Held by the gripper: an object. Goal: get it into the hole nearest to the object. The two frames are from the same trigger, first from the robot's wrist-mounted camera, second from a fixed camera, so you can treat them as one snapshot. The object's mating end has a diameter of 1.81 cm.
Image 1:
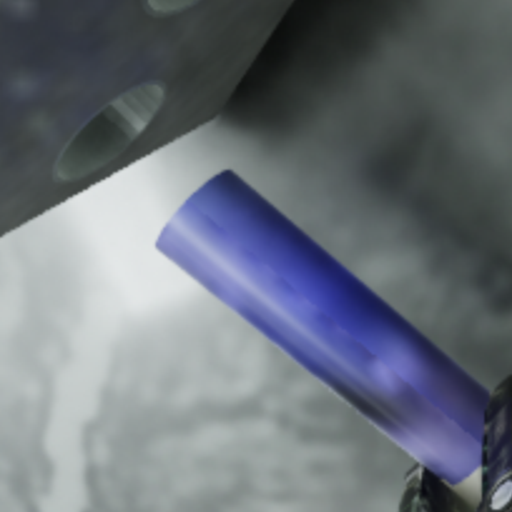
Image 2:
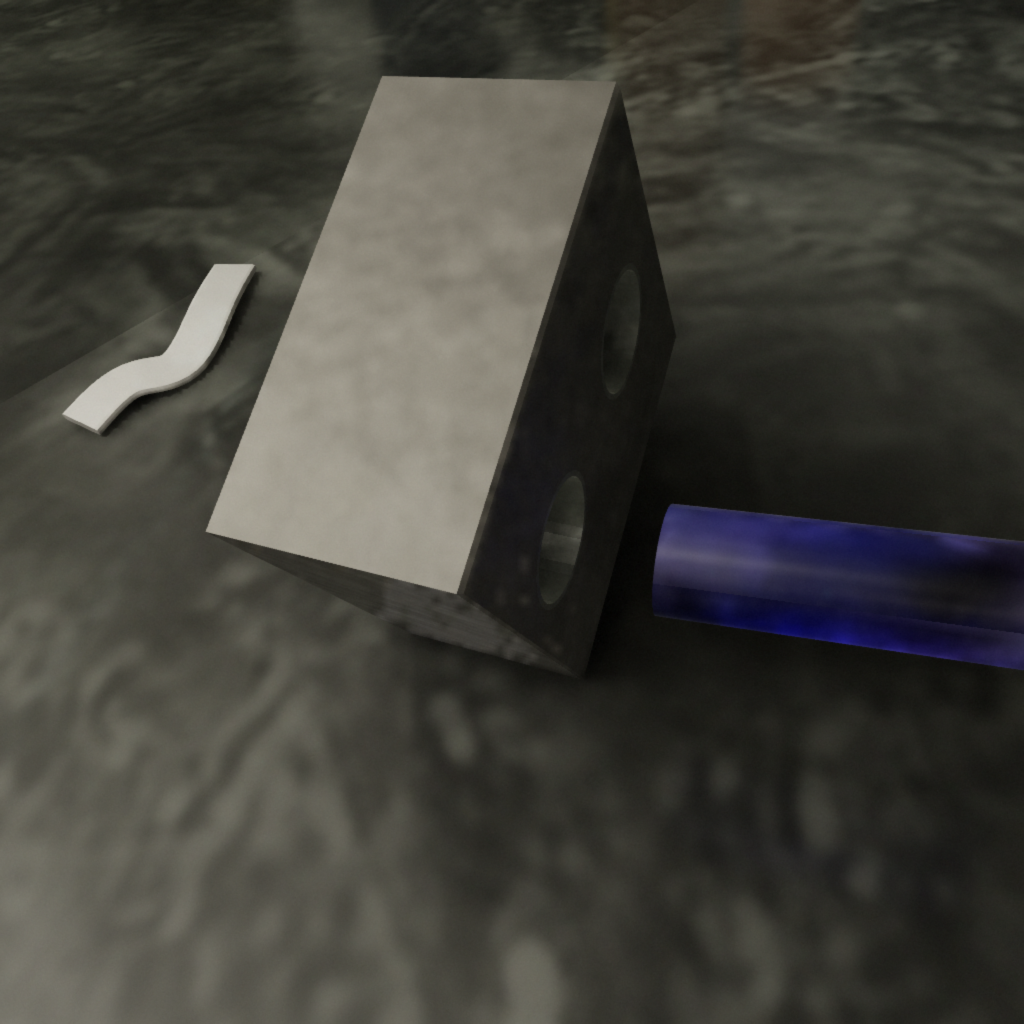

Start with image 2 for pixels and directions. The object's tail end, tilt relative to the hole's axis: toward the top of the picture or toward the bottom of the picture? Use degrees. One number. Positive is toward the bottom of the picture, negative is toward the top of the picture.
-6
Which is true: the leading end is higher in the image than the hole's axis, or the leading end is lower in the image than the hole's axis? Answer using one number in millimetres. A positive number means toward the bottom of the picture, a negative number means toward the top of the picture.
-0.3
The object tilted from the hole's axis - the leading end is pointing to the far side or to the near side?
Near side
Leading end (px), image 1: (192, 207)
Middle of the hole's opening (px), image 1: (111, 132)
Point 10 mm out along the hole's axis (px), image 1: (161, 179)
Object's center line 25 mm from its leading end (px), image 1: (314, 306)
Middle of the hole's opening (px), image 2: (562, 540)
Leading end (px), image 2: (661, 559)
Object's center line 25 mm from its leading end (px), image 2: (831, 577)
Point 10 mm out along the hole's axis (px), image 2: (622, 553)
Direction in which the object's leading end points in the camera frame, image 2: [-0.95, -0.09, 0.31]
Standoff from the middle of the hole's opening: 16.3 mm
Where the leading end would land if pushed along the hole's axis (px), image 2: (563, 538)
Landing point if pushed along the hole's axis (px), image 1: (111, 131)
